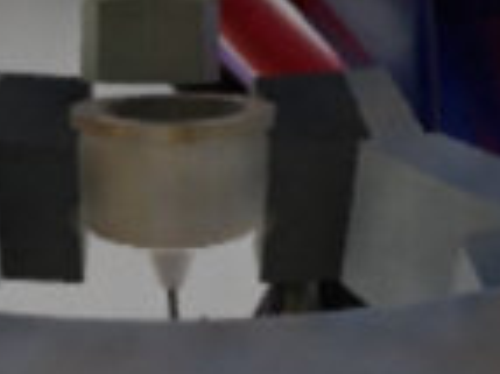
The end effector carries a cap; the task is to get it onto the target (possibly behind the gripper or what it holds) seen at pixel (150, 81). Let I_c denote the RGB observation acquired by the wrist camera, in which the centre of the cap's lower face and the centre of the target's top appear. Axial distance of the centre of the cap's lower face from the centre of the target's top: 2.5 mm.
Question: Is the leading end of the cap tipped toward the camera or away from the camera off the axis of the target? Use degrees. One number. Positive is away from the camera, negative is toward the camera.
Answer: -5
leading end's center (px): (171, 107)
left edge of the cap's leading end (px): (70, 106)
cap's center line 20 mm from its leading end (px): (171, 291)
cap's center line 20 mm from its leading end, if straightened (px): (170, 297)
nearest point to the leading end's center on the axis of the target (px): (149, 106)
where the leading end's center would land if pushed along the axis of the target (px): (172, 82)
